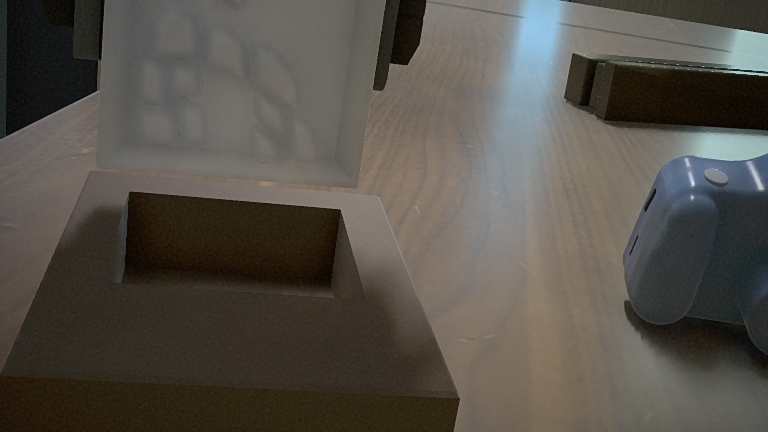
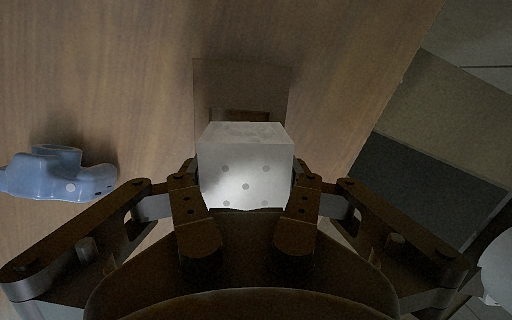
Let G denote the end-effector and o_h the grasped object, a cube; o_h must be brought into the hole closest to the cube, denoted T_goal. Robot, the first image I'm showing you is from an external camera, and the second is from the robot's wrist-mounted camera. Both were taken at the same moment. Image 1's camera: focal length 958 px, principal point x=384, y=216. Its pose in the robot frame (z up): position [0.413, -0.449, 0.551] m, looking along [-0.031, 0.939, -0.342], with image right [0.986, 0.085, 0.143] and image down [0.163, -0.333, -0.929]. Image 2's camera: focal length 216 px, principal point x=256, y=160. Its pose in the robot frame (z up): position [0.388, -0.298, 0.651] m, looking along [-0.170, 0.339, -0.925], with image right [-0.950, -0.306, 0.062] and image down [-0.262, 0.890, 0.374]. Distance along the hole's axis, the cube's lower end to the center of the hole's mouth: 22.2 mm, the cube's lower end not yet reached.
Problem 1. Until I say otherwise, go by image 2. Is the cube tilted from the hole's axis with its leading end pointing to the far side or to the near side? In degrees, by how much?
Near side, 1 degree
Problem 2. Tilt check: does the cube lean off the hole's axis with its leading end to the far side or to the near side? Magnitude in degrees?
Near side, 1 degree
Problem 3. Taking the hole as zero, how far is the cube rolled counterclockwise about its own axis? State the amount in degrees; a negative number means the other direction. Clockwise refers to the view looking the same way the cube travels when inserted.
3
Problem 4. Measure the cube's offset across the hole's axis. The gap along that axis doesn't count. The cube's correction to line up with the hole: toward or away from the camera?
Toward
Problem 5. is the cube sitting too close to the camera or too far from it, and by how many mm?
too far from the camera, 4.6 mm
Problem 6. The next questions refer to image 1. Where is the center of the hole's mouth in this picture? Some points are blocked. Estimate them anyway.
x=237, y=240
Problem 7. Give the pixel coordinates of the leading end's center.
x=224, y=142
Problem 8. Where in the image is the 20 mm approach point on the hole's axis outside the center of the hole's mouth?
x=245, y=159
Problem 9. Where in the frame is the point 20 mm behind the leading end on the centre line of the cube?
x=233, y=56
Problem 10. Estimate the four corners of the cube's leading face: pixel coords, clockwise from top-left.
x=111, y=102, x=322, y=122, x=358, y=189, x=95, y=168
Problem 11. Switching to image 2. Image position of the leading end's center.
x=245, y=154
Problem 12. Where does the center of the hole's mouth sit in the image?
x=239, y=140
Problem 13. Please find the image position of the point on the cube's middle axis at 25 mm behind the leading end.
x=245, y=167
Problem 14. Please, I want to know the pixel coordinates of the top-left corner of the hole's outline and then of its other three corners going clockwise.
x=208, y=107, x=273, y=112, x=266, y=169, x=208, y=167
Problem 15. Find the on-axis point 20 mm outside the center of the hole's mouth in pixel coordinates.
x=239, y=147
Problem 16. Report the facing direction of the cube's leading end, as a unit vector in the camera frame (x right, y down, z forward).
[-0.05, -0.39, 0.92]
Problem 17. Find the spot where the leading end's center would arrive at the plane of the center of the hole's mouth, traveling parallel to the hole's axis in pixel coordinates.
x=244, y=145
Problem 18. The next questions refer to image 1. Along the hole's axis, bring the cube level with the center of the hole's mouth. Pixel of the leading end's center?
x=216, y=232
